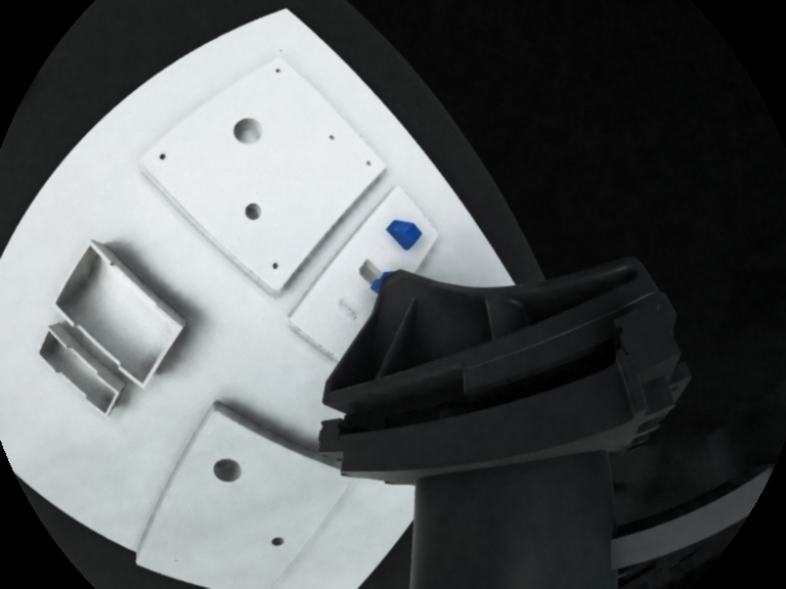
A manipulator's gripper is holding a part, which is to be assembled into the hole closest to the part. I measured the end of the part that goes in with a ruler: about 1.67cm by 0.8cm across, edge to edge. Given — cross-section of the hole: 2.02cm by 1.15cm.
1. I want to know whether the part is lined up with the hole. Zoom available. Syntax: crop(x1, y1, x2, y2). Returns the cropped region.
crop(320, 240, 440, 360)
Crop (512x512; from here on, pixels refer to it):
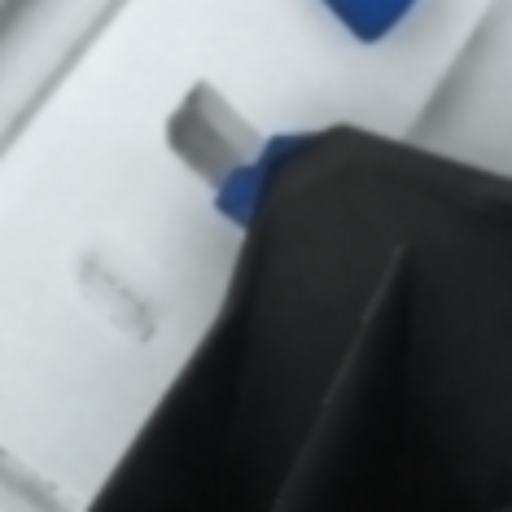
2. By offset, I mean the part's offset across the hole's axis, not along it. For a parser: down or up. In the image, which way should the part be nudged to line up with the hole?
up
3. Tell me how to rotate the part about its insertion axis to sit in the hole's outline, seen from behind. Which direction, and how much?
Clockwise, 5 degrees
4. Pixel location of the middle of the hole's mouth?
[226, 149]
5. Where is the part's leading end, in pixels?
[266, 214]
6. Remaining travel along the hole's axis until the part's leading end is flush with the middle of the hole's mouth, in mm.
11.6 mm
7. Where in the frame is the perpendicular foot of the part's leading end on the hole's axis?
[269, 147]
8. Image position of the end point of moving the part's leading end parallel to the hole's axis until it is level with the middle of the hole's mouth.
[223, 212]
